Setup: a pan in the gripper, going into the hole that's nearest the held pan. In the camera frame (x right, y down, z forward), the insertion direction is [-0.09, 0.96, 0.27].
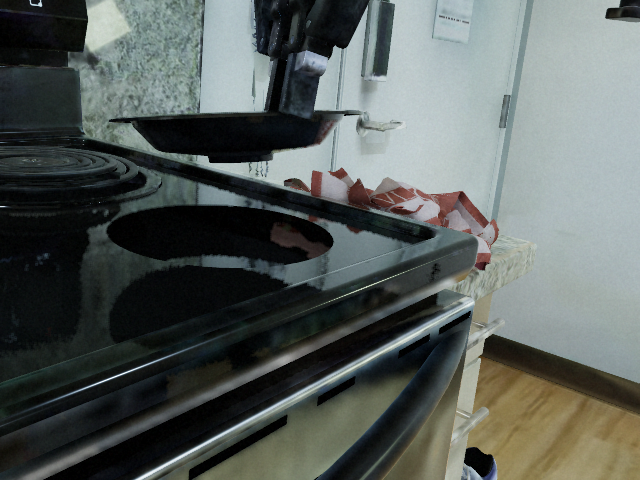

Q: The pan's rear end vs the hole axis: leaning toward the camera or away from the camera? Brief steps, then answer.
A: If it were straight, the pan would be seen about 81° from end-on
It's seen about 87° from end-on
Its rear end leans 87 - 81 = 6° away from the camera, so its leading end points toward the camera
Answer: Away

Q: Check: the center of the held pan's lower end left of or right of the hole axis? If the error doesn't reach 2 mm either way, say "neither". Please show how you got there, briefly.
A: Leading end at (241, 161), hole at (223, 232)
Gap along the axis ≈ 54.6 mm
Pushed straight in, it lands at (237, 229)
Its miss has a component of 14.4 px right
Scale that way ≈ 1.29 px/mm
Offset = 14.4 / 1.29 = 11.2 mm
Answer: Right

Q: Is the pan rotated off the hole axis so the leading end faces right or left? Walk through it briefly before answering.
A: Leading end at (241, 161)
30 mm back along its center line: (239, 121)
If it were straight, that would be at (243, 121)
The difference has a component of 4.3 px left
At about 1.34 px/mm, that's 4.3 / 1.34 = 3.2 mm
Its rear end leans asin(3.2 / 30) = 6° that way, so its leading end points right
Answer: Right
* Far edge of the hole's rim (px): (225, 206)
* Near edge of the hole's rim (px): (219, 267)
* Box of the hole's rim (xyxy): [106, 205, 332, 267]
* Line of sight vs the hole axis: 74°
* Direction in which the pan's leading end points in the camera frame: [0.03, 0.98, 0.18]
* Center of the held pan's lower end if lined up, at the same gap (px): (226, 162)
